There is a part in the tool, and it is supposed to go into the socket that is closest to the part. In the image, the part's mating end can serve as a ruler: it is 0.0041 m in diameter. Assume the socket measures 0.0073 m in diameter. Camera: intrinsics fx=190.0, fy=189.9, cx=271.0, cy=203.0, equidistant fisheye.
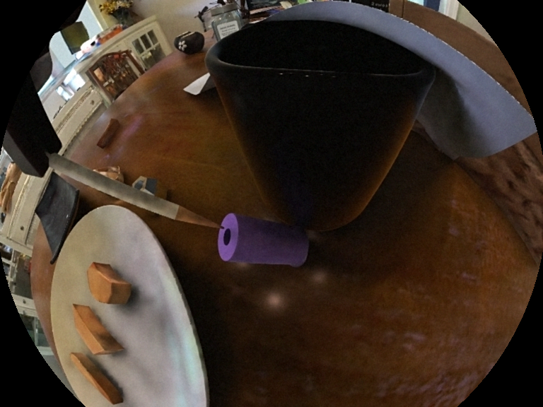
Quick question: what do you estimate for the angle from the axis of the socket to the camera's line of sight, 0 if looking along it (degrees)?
66 deg
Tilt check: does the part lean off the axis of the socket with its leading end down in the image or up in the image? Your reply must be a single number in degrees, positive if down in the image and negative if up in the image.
7
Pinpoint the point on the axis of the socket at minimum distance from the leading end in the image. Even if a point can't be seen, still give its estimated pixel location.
[223, 236]
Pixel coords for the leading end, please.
[223, 228]
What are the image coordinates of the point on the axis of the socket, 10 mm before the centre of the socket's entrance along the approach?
[204, 233]
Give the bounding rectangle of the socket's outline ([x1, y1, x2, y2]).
[223, 228, 230, 245]
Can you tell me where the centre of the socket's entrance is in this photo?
[227, 236]
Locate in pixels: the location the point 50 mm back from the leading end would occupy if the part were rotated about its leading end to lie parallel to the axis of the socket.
[103, 202]
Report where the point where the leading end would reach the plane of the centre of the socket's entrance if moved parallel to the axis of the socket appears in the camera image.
[227, 228]
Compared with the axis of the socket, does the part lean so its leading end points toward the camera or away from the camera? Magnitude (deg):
Toward, 1 deg
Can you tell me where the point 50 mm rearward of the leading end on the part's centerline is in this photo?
[108, 185]
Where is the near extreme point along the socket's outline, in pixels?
[230, 237]
